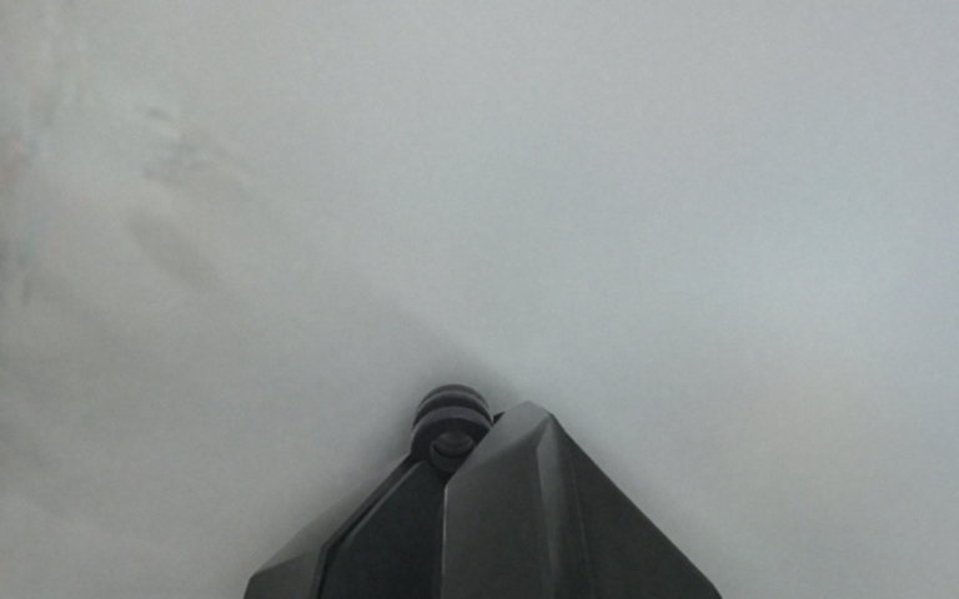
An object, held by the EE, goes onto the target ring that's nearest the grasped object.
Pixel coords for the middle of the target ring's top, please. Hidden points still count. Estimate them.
[453, 434]

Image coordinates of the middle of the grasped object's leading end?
[453, 440]

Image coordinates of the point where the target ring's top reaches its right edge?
[494, 437]

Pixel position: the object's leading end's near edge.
[456, 404]

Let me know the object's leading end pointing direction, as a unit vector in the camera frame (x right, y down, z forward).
[-0.04, -0.43, 0.90]

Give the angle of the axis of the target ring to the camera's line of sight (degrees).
21°

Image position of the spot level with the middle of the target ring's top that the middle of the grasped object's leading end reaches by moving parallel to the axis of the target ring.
[453, 434]

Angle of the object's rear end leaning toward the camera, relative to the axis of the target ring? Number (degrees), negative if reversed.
-13

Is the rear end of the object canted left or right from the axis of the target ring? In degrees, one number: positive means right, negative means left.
3
